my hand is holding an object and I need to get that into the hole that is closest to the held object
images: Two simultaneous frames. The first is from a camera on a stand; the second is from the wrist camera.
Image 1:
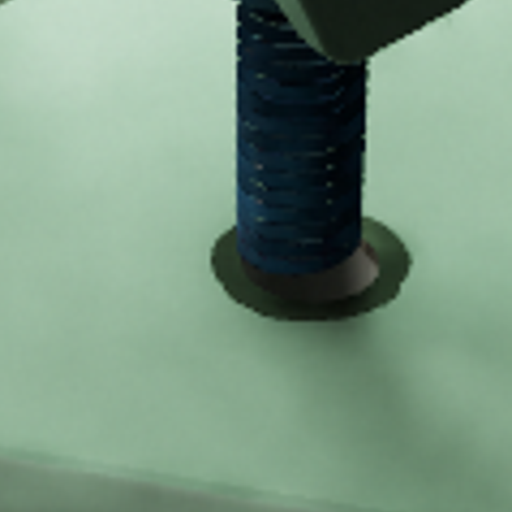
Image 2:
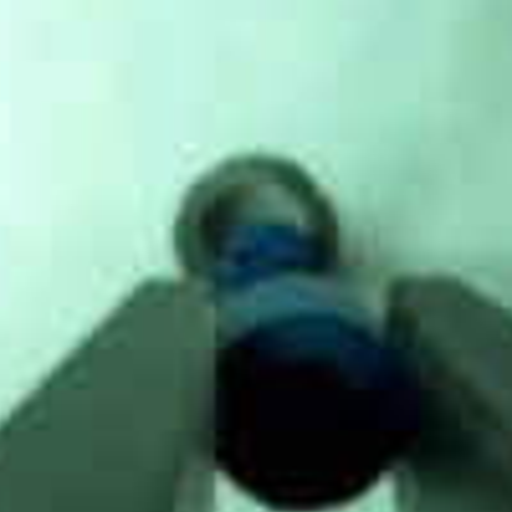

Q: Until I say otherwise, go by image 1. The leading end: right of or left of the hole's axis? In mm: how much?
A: Left, 0.8 mm

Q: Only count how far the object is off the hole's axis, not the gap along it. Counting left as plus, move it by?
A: -0.8 mm

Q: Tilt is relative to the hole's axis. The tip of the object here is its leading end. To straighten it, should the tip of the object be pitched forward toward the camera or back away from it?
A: The tip should be pitched forward toward the camera.

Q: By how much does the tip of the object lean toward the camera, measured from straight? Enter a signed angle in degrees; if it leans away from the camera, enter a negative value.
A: -3°

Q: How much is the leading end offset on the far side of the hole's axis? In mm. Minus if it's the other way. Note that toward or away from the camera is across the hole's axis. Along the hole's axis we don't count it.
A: -1.8

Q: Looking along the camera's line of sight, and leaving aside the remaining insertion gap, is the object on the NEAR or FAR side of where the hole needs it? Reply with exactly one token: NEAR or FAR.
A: NEAR

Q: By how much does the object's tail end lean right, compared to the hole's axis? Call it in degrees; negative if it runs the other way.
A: -2

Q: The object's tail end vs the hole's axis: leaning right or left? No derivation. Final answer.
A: Left
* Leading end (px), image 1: [298, 239]
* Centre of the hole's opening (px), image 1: [309, 261]
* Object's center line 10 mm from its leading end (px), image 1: [301, 103]
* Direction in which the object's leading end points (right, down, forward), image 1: [0.07, 0.70, 0.71]
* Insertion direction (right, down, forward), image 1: [0.03, 0.73, 0.68]
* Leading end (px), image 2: [270, 270]
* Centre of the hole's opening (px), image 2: [255, 239]
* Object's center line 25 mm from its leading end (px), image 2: [301, 396]
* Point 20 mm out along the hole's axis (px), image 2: [272, 308]
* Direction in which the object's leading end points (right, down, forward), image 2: [-0.02, -0.09, 1.00]
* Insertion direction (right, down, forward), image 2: [0.00, -0.03, 1.00]
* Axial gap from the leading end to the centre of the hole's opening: 2.8 mm
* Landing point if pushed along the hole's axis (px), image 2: [268, 261]
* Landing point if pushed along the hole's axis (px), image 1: [295, 277]

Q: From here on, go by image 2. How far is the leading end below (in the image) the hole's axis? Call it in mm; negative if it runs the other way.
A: 1.7

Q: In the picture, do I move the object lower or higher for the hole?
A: Move it higher in the picture.
